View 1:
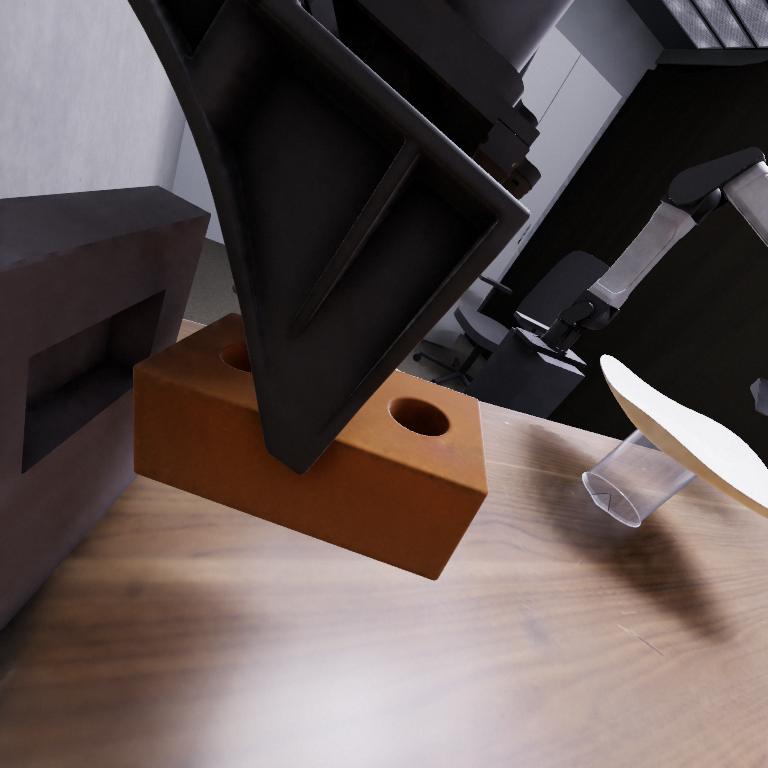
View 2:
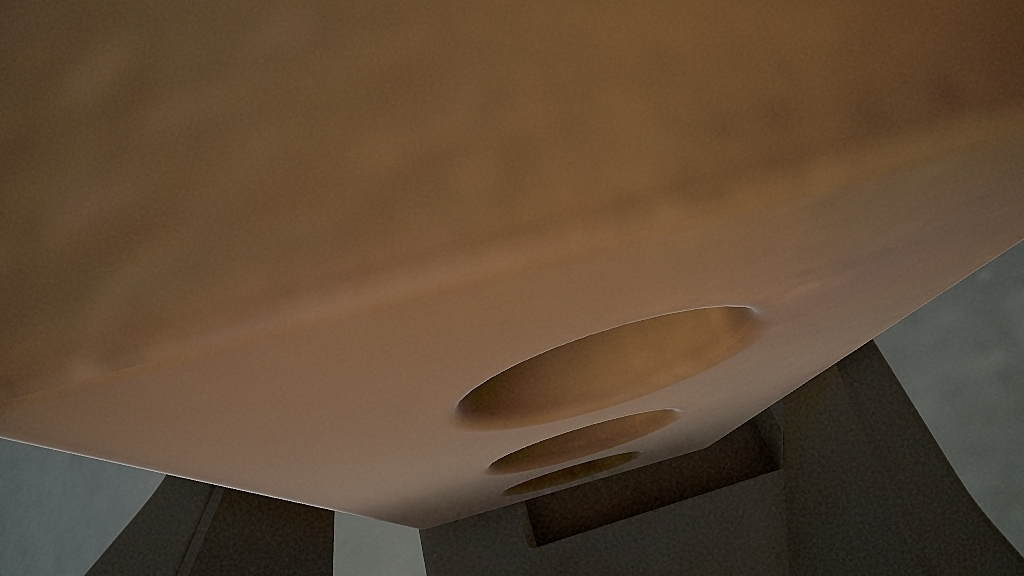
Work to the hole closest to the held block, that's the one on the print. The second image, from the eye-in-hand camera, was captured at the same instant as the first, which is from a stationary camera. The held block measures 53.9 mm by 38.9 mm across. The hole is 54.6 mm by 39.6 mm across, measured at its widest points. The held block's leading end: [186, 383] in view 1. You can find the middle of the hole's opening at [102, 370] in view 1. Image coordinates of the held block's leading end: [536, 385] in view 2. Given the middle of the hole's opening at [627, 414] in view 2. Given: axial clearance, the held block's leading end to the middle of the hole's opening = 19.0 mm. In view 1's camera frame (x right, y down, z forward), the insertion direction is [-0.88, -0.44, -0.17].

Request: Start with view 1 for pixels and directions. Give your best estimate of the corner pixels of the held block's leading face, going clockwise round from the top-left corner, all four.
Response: [129, 365], [232, 310], [221, 393], [130, 473]
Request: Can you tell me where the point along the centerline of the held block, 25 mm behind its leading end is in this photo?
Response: [254, 407]
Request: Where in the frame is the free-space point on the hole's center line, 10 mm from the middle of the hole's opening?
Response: [135, 384]
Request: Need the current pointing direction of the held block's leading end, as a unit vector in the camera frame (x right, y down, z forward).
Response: [-0.94, -0.33, 0.01]
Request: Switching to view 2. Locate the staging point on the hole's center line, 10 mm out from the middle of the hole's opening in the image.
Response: [624, 396]
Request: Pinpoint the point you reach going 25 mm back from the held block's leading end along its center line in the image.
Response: [535, 346]
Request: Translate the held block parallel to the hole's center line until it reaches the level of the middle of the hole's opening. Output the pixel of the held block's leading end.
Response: [551, 419]
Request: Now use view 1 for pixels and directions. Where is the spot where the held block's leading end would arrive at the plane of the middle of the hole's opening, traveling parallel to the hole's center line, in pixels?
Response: [132, 358]
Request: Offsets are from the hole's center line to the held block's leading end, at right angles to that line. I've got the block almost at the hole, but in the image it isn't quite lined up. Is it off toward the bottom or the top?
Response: top
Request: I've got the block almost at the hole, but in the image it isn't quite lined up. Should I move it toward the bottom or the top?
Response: bottom
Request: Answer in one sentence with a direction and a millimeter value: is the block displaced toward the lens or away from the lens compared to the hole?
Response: It is displaced 14.4 mm away from the lens.
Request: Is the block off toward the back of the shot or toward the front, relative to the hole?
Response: Toward the back
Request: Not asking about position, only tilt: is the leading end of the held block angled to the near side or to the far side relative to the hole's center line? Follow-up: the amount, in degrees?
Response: 12° to the far side
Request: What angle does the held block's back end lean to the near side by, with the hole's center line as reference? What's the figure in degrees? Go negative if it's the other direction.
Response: 12
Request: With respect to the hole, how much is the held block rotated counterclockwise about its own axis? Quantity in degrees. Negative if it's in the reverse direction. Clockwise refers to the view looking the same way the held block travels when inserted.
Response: -1
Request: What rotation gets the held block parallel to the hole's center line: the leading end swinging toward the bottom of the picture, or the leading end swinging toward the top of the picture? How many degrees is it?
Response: 4° up
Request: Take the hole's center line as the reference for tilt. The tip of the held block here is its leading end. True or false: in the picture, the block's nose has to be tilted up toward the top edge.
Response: True
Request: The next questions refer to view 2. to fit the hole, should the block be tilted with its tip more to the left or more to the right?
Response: right
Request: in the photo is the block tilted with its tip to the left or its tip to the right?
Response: left
